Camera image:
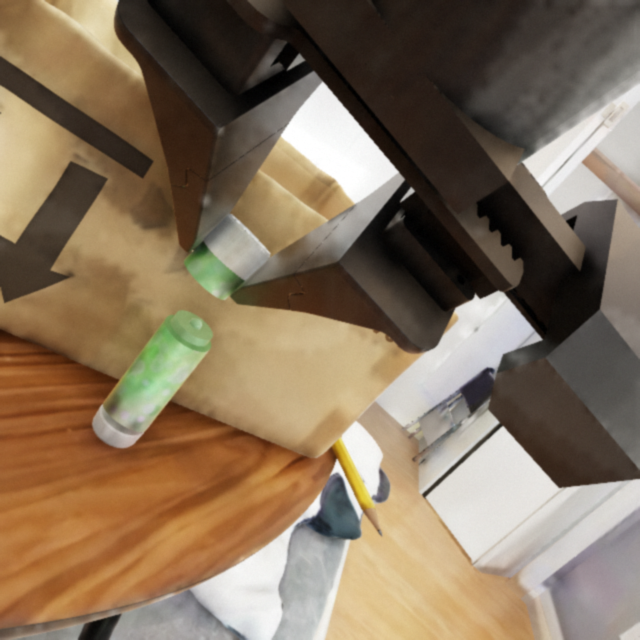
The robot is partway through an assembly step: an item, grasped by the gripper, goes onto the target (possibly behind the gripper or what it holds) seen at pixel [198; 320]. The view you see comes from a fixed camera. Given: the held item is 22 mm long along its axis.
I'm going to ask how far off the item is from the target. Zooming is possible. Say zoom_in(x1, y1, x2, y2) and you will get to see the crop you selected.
zoom_in(120, 220, 280, 380)
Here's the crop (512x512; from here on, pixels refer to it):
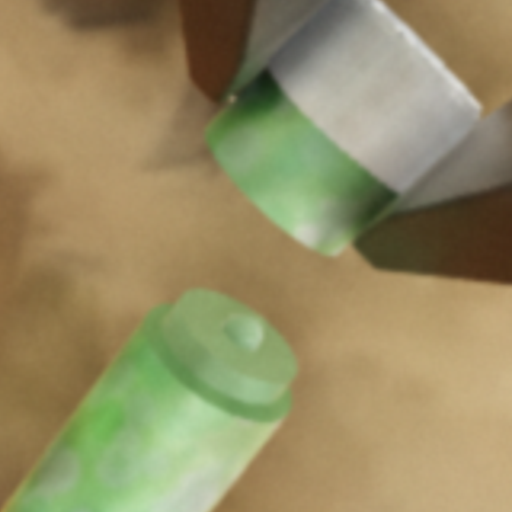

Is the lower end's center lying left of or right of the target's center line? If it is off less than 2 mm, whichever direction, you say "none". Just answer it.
left

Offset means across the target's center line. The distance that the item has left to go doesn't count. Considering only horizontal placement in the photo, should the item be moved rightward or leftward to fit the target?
It should be moved rightward.

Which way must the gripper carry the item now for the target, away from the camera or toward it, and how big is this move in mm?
Away from the camera, 2.8 mm.

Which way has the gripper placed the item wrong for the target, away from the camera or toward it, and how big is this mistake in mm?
Toward the camera, 2.8 mm.

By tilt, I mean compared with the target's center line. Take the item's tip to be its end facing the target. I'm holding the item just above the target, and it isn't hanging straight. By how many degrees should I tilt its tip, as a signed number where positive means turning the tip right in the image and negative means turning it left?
7°

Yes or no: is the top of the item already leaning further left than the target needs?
no

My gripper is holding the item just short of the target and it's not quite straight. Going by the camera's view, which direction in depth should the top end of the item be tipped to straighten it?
Toward the camera

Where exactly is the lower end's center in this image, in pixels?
(273, 190)

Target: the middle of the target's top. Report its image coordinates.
(250, 320)

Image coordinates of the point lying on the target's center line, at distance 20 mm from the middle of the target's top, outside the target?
(360, 184)

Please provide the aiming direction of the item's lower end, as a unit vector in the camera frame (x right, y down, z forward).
[-0.73, 0.67, 0.14]

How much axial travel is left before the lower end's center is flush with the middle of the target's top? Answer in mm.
14.6 mm

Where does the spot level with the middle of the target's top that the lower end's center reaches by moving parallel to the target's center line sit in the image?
(193, 292)

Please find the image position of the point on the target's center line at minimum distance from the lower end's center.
(330, 222)
